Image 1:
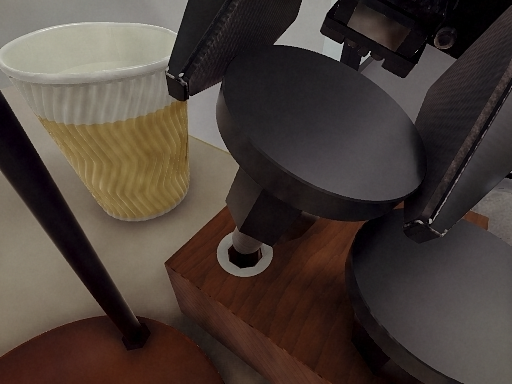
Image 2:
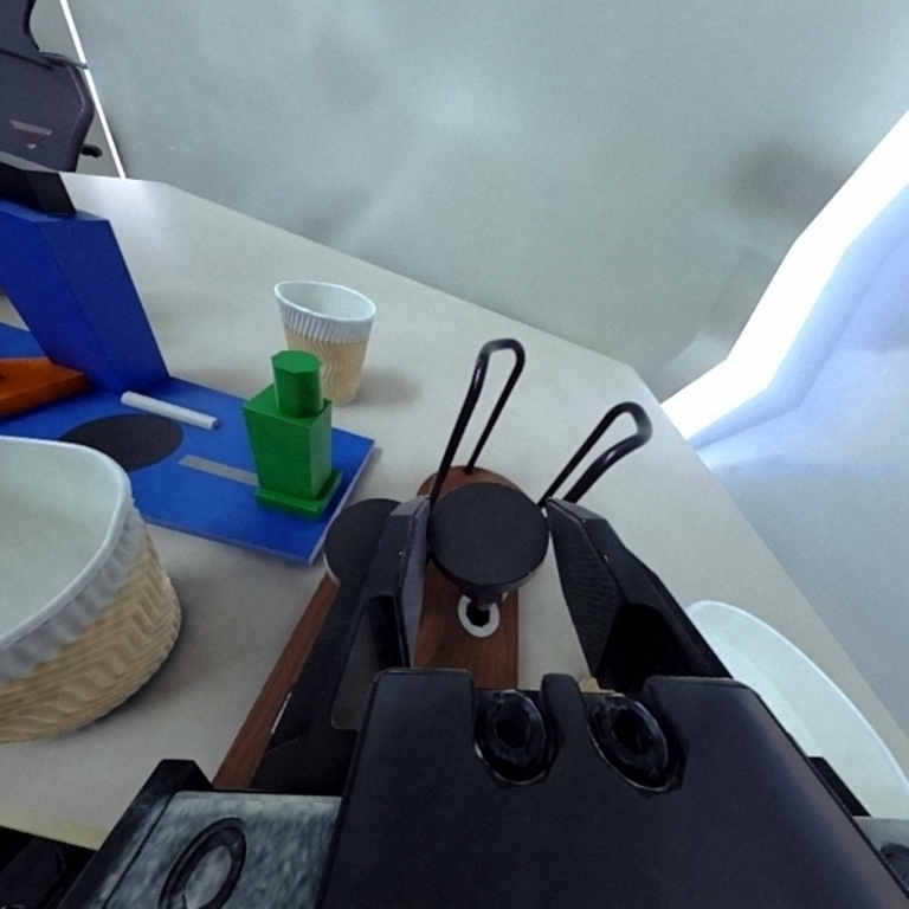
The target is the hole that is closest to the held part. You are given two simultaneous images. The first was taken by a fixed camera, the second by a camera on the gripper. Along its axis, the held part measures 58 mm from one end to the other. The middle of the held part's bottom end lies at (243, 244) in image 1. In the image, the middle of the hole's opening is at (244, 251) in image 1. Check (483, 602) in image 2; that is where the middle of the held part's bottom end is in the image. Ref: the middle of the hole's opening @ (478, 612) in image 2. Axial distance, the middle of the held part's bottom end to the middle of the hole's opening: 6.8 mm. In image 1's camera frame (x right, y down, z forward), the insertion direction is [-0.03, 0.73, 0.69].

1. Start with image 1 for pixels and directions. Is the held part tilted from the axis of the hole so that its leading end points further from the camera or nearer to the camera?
further

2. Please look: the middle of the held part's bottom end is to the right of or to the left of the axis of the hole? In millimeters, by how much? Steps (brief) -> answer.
Leading end at (243, 244), hole at (244, 251)
Gap along the axis ≈ 6.8 mm
Pushed straight in, it lands at (243, 255)
Its miss has a component of 1.4 px to the left
Scale that way ≈ 2.82 px/mm
Offset = 1.4 / 2.82 = 0.5 mm
=> 0.5 mm left

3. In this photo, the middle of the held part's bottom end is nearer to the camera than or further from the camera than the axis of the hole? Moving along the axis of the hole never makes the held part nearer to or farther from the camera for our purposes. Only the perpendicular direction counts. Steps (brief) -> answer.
Image 1: leading end at (243, 244), hole at (244, 251)
Image 2: leading end at (483, 602), hole at (478, 612)
Let g be the gap along the axis, d the offset away from image 1's camera, and s the offset to the right in image 1
s ≈ -0.5 mm
In image 1 it looks 2.4 mm out along the axis: 0.57 g + 0.82 d = 2.4
In image 2 it looks -1.5 mm across the axis (right is positive): 0.95 d - 0.3 s = -1.5
Solving: g = 6.7 mm, d = -1.7 mm
=> nearer

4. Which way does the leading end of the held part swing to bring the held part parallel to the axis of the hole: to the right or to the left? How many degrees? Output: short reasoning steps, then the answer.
Leading end at (243, 244)
50 mm back along its center line: (311, 139)
If it were straight, that would be at (242, 105)
The difference has a component of 65.9 px to the right
At about 4.76 px/mm, that's 65.9 / 4.76 = 13.8 mm
Its back end leans asin(13.8 / 50) = 16° that way, so its leading end points to the left
=> 16 deg right
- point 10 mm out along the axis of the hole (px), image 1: (244, 234)
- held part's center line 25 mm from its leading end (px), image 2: (484, 575)
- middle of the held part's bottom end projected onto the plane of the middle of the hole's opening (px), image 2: (477, 607)
